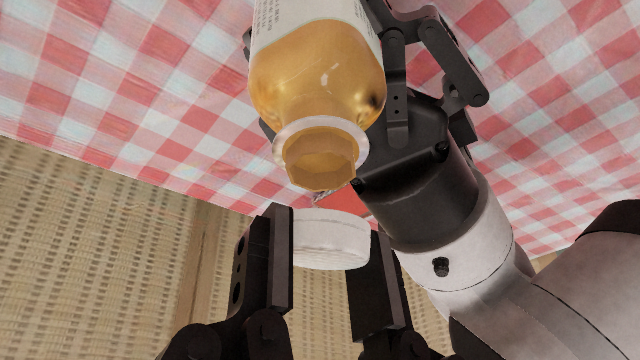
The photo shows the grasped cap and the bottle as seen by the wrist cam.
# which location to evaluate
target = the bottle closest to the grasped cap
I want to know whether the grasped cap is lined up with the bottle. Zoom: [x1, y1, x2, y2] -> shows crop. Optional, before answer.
[200, 110, 390, 300]
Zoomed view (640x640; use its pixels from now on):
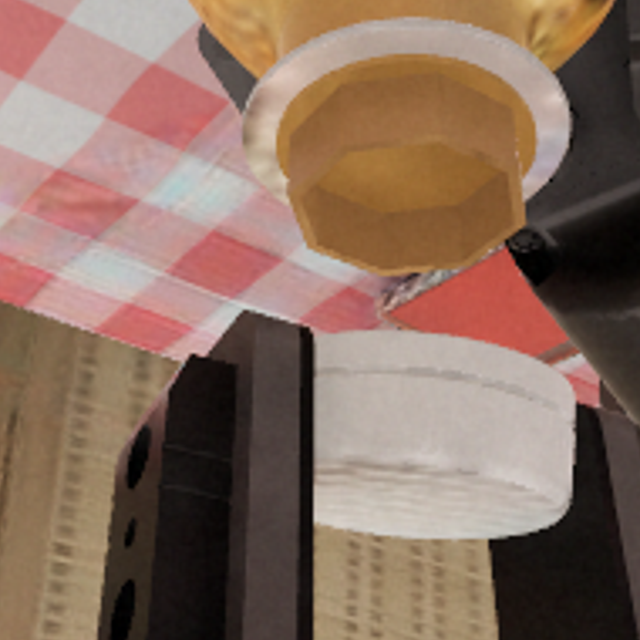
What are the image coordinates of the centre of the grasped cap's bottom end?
(415, 387)
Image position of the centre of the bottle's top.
(408, 211)
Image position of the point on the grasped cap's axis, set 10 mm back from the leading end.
(408, 474)
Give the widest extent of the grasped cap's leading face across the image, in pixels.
315 px
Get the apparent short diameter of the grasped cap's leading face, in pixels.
103 px
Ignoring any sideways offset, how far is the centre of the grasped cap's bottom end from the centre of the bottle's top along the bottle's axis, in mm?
24.5 mm
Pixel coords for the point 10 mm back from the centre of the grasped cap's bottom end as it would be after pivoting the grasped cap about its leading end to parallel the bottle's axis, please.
(418, 469)
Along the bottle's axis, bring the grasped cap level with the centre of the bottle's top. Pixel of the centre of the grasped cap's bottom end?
(409, 212)
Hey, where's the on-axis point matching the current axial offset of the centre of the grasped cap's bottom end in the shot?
(415, 386)
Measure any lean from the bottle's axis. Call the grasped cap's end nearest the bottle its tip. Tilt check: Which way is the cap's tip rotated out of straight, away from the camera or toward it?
The tip is rotated 10° toward the camera.
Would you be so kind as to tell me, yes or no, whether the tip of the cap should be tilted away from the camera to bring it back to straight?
Yes
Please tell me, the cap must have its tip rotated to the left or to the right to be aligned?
To the left.
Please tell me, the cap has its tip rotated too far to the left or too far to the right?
Too far to the right.
